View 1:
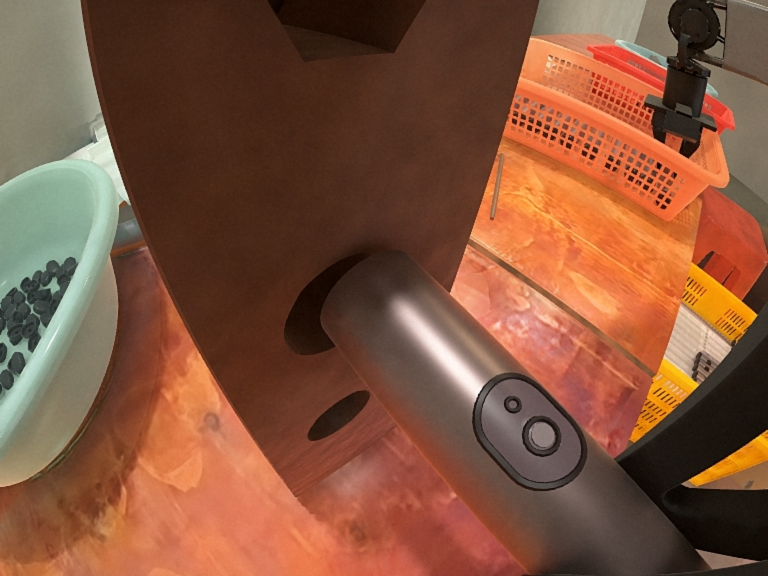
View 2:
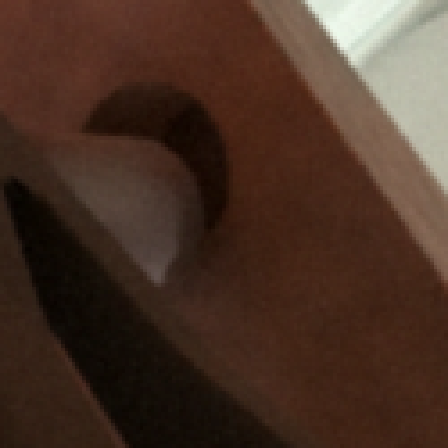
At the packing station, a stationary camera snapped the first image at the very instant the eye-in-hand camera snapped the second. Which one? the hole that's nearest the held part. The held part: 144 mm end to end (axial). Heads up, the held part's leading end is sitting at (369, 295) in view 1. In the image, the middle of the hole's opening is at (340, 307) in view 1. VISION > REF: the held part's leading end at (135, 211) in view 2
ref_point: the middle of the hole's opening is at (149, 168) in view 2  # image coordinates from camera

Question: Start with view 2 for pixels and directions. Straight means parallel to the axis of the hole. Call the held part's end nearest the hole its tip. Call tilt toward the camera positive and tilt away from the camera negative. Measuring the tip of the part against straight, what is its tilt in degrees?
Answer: -3.2°
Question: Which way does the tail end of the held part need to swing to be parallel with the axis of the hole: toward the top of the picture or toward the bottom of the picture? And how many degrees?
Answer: down, 0.9°
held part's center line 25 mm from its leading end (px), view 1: (453, 389)
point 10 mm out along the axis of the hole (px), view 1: (370, 339)
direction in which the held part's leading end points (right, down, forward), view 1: [-0.60, -0.64, 0.49]
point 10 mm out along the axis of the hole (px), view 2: (123, 169)
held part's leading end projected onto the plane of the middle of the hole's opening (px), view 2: (146, 209)
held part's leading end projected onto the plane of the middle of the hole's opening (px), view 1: (356, 283)
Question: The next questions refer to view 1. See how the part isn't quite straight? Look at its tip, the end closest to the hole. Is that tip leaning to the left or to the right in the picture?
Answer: Right
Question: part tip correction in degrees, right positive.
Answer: -2.7
